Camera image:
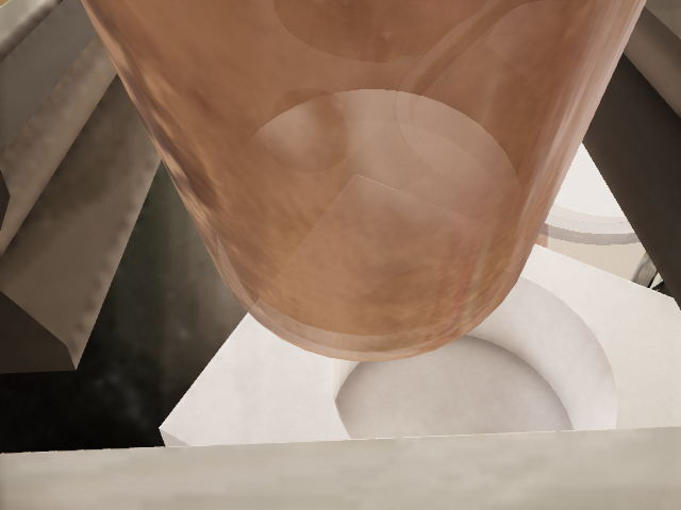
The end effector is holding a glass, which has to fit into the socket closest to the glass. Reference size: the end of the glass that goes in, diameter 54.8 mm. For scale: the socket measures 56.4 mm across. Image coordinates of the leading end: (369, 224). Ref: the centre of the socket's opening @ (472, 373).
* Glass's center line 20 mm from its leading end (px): (368, 143)
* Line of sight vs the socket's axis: 33°
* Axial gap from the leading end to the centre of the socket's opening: 36.4 mm
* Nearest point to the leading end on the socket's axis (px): (509, 256)
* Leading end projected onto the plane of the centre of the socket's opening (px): (359, 344)
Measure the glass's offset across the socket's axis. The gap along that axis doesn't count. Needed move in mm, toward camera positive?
1.2 mm
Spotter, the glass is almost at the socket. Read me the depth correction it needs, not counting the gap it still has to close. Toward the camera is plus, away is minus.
+1.2 mm
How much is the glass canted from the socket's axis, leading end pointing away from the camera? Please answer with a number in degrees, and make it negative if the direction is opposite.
+8
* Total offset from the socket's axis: 23.3 mm
